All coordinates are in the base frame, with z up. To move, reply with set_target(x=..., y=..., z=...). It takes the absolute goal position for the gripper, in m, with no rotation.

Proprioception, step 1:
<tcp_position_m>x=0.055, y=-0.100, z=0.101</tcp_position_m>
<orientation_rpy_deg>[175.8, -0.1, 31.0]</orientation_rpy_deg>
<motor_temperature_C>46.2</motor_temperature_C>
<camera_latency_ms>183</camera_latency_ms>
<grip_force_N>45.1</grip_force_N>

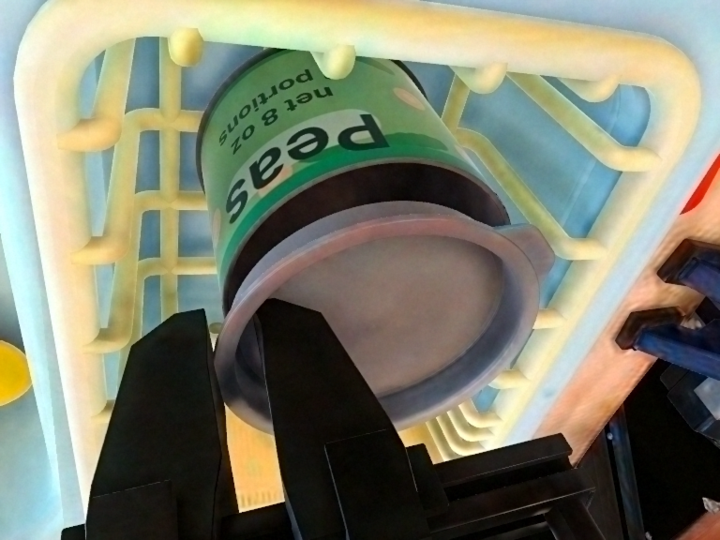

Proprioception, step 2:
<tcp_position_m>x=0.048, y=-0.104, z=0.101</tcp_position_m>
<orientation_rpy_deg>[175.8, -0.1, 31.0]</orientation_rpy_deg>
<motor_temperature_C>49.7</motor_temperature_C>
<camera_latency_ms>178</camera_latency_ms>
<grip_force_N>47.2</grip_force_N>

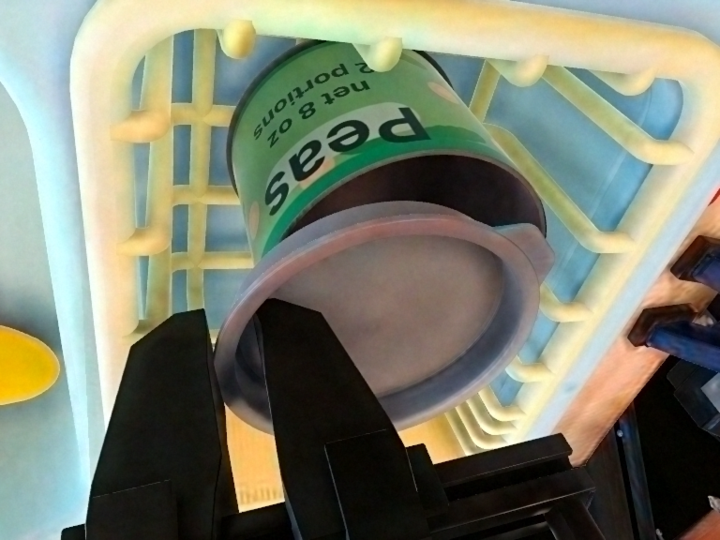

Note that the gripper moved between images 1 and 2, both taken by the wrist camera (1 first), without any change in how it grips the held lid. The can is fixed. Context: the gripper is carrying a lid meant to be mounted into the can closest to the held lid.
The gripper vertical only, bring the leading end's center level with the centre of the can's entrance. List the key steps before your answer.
Now at x=0.048, y=-0.104, z=0.101
Move by x=0.000, y=0.000, z=-0.005
x: 0.048 + 0.000 = 0.048
y: -0.104 + 0.000 = -0.104
z: 0.101 - 0.005 = 0.096
So: set_target(x=0.048, y=-0.104, z=0.096)

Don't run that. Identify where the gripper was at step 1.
x=0.055, y=-0.100, z=0.101

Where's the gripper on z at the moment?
0.101 m
